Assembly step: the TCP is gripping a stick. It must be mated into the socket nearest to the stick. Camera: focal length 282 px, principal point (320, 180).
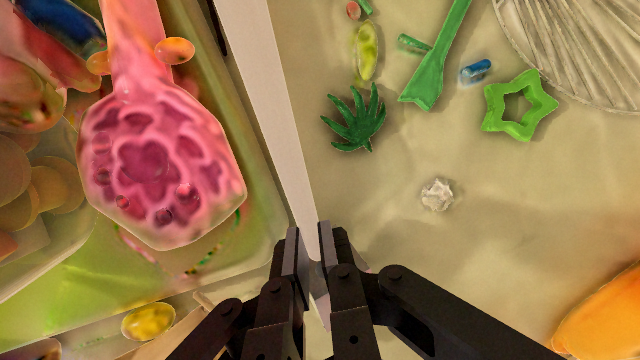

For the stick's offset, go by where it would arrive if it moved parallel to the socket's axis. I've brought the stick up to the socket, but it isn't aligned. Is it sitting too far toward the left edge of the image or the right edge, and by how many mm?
The left edge, 2 mm

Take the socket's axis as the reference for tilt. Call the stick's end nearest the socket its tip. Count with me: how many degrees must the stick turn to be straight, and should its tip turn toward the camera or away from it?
11.9 degrees, away from the camera.

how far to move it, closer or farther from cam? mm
farther, 2 mm

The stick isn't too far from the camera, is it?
No, it isn't.
